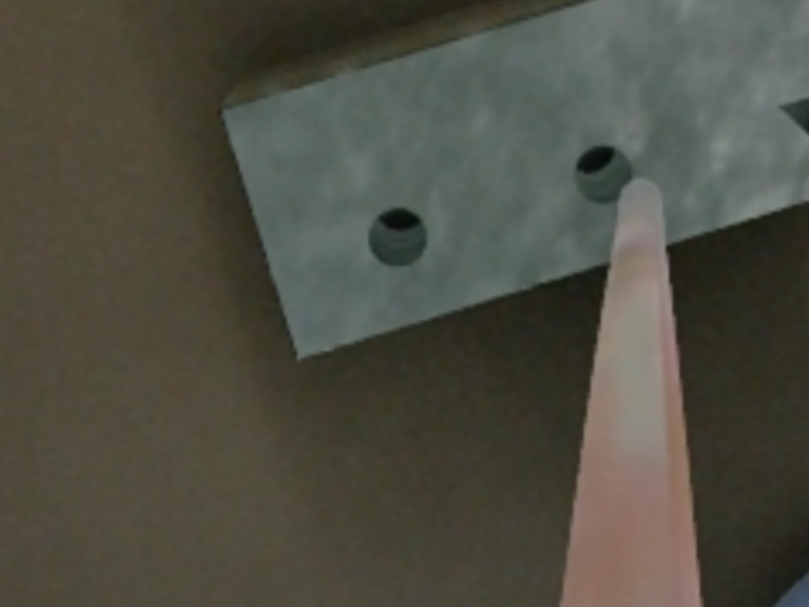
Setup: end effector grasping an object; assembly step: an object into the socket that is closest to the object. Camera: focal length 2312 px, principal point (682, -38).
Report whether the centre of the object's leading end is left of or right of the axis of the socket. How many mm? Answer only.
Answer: 3.8 mm right
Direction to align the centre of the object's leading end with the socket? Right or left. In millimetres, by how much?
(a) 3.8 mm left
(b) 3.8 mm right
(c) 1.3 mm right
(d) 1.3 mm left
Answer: a
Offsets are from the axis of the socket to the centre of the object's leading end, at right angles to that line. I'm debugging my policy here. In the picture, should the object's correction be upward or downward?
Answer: Upward
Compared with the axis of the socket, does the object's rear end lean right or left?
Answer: left
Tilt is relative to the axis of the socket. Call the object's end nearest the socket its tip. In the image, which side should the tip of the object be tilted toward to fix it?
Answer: Left
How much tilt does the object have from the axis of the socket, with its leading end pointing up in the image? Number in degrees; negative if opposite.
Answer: -1
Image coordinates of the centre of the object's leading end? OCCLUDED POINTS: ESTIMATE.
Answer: (640, 196)
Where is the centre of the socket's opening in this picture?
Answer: (603, 174)
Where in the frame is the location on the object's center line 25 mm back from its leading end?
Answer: (640, 229)
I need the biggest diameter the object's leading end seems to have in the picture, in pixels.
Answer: 39
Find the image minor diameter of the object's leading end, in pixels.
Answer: 38
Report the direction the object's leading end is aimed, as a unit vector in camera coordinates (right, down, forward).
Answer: [-0.02, -0.04, 1.00]
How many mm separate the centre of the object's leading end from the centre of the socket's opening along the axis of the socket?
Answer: Can't tell exactly from nearly end-on: probably 0 to 28 mm. A look from the side would settle it.
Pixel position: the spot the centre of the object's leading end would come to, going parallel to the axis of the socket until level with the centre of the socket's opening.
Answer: (635, 187)
